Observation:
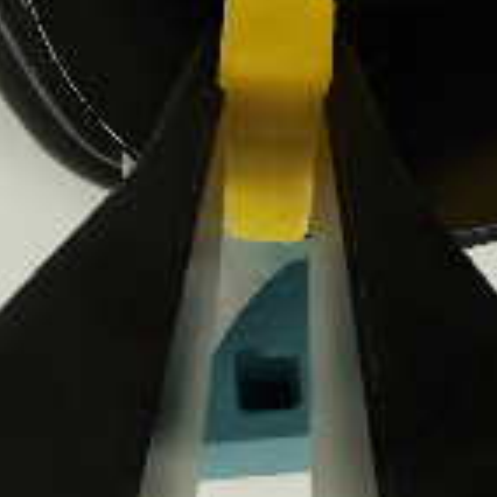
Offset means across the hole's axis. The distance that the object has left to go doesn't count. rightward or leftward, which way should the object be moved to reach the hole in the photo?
rightward
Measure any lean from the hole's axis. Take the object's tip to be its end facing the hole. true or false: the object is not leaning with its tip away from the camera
false
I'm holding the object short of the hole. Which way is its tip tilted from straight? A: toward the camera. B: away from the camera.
B
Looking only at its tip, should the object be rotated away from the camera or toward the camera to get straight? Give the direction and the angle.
Toward the camera, 2.8°
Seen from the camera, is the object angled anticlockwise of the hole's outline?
No
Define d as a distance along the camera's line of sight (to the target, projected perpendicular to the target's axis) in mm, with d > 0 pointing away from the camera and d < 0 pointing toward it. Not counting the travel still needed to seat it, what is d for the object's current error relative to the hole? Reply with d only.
-2
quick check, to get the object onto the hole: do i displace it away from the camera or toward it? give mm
away from the camera, 2 mm
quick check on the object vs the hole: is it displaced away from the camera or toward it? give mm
toward the camera, 2 mm
